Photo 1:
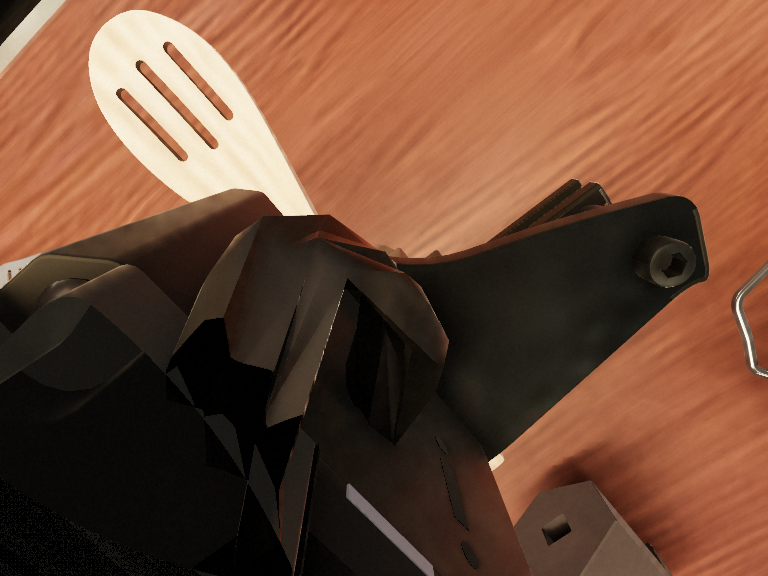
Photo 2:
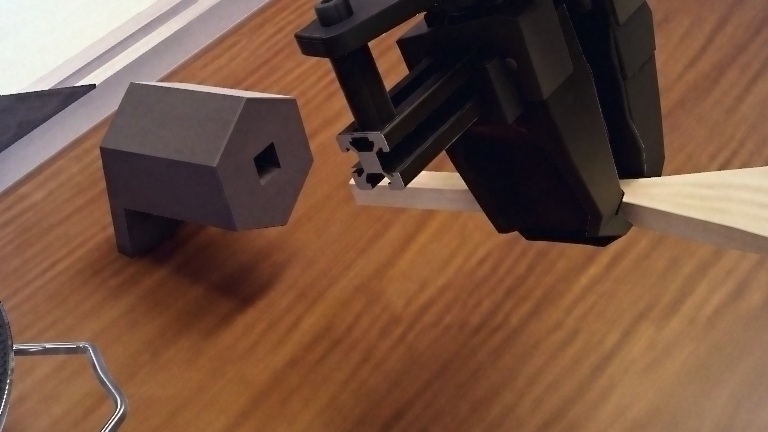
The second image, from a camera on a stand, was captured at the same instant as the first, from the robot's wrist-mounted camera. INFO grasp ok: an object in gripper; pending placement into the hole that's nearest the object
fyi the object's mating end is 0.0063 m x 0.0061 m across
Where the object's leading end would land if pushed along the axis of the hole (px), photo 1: (548, 524)

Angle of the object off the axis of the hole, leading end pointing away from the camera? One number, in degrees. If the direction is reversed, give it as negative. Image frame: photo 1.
8

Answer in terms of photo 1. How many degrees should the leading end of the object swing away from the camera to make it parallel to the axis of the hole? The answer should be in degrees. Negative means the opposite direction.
-8
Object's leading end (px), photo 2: (357, 186)
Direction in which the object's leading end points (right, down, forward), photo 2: [-0.78, -0.04, 0.63]
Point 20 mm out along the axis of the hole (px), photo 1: (511, 477)
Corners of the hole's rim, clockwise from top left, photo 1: (540, 527), (563, 513), (571, 531), (548, 546)
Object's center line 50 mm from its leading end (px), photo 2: (547, 193)
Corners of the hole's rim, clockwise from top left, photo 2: (252, 158), (272, 141), (281, 168), (261, 185)

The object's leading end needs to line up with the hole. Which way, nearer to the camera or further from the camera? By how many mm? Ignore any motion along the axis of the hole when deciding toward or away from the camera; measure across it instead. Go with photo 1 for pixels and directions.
Nearer, 4 mm

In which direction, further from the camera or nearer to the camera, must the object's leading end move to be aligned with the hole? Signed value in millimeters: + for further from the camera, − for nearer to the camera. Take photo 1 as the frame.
-4
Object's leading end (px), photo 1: (494, 461)
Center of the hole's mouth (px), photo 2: (267, 163)
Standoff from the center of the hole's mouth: 25 mm
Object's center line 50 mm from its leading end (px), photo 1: (381, 335)
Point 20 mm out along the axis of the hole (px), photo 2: (334, 174)

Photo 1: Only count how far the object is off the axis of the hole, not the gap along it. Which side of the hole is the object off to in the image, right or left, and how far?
Left, 1 mm

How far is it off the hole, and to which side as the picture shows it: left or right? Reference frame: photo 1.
1 mm to the left
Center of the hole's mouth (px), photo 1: (555, 529)
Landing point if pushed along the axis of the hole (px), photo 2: (274, 172)

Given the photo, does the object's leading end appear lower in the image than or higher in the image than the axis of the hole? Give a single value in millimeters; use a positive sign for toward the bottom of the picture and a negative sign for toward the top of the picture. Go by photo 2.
2

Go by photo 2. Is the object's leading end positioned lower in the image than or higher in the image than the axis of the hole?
Lower
